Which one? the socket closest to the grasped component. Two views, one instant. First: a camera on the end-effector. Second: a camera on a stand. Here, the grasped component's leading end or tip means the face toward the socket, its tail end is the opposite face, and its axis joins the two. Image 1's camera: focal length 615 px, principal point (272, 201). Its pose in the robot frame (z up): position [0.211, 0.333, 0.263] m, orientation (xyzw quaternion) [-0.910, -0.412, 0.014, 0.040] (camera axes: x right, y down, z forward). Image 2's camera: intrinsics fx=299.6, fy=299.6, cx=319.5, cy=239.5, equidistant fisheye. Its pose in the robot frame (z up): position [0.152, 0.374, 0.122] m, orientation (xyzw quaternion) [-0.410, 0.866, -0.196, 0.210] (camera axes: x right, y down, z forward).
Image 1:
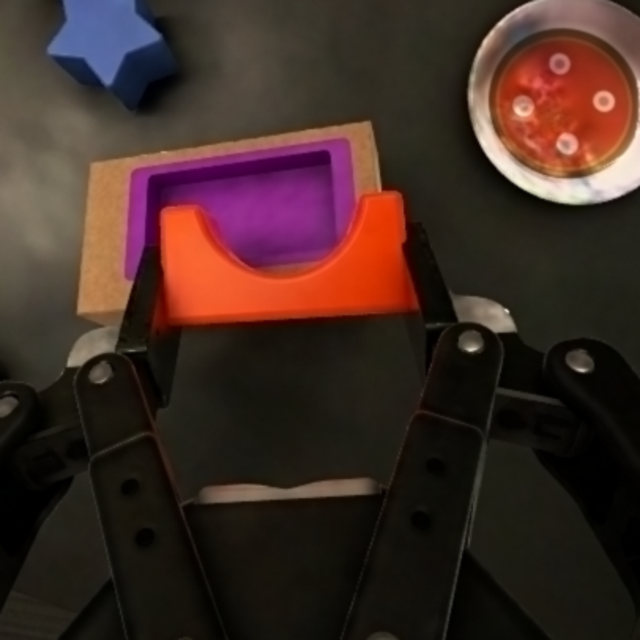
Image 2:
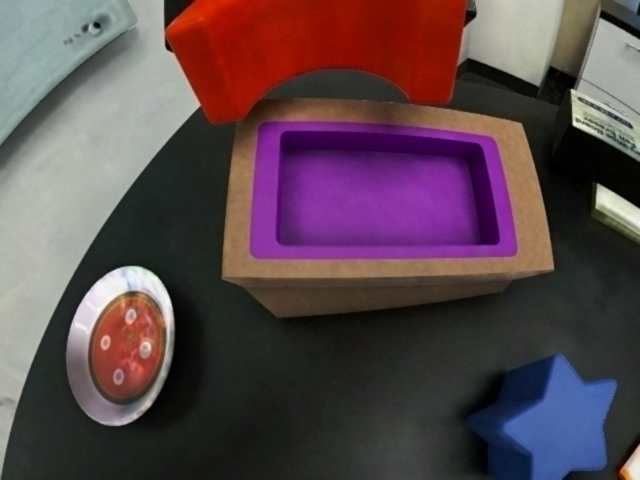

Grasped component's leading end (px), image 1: (287, 263)
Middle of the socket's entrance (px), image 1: (236, 209)
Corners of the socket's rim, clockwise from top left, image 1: (147, 175), (330, 149), (337, 248), (143, 269)
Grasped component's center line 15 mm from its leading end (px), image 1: (285, 260)
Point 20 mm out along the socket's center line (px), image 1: (216, 186)
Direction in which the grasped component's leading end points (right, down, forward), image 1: [0.06, 0.15, 0.99]
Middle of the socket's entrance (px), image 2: (395, 185)
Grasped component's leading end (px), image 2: (326, 78)
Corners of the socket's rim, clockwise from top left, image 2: (280, 131), (481, 143), (500, 245), (275, 245)
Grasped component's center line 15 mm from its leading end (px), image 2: (318, 30)
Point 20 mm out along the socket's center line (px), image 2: (418, 150)
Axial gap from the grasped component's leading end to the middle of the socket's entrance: 14.5 mm
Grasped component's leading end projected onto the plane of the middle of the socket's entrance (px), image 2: (324, 110)
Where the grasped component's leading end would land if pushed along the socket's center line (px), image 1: (298, 276)
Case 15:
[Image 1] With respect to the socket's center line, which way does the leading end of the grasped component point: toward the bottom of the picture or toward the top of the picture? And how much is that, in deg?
13° up
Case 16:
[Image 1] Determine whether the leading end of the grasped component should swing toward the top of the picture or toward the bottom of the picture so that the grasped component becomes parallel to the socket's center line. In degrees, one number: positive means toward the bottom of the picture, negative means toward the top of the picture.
13
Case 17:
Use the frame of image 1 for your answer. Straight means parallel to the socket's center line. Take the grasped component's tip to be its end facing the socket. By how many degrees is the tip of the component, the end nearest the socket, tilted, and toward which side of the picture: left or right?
10° to the left
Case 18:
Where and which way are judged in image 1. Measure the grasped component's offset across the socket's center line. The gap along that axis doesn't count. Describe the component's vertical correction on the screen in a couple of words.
Move it up
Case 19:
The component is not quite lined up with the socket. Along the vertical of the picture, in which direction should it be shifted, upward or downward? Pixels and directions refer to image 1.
Upward
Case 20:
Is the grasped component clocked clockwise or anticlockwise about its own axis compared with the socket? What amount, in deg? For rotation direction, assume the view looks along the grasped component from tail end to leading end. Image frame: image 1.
1° clockwise
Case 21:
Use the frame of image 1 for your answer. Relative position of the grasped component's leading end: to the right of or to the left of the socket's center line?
Right
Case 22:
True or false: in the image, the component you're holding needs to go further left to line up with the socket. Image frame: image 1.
True
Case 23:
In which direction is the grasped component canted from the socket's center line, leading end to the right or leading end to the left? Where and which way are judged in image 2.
Right
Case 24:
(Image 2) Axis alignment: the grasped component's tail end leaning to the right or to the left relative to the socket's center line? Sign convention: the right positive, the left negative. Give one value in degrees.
-13
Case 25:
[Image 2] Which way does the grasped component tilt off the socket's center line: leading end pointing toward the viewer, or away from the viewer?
Toward
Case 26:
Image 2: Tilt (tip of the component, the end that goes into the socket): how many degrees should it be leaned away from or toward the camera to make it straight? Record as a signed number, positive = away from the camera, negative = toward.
10°
